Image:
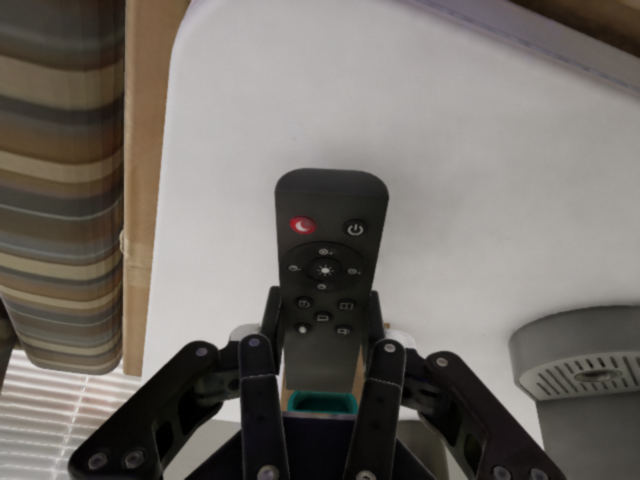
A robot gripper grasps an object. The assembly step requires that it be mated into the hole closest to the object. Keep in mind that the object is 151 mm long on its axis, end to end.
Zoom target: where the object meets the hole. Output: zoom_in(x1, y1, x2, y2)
zoom_in(200, 170, 460, 430)
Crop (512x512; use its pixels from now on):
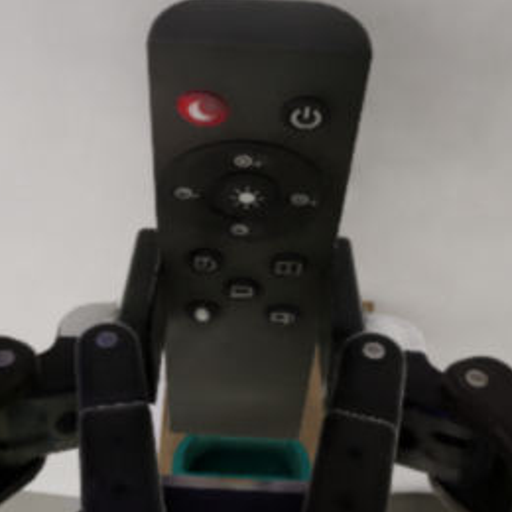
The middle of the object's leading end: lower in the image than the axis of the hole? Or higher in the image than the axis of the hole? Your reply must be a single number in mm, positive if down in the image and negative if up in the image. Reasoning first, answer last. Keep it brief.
Leading end at [234, 415], hole at [242, 451]
Gap along the axis ≈ 34.2 mm
Pushed straight in, it lands at [233, 446]
Its miss has a component of 5.6 px up in the image
Scale that way ≈ 3.15 px/mm
Offset = 5.6 / 3.15 = 1.8 mm
Final answer: -1.8
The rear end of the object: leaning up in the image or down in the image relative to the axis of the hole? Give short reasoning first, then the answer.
Leading end at [234, 415]
50 mm back along its center line: [240, 327]
If it were straight, that would be at [237, 357]
The difference has a component of 31.0 px up in the image
At about 3.83 px/mm, that's 31.0 / 3.83 = 8.1 mm
Its rear end leans asin(8.1 / 50) = 9° that way, so its leading end points down in the image
Final answer: up
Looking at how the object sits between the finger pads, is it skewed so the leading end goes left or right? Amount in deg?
left, 1 degree
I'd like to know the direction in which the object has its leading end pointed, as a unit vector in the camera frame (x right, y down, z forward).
[-0.03, 0.68, 0.73]
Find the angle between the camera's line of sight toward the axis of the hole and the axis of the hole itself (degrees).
14 degrees
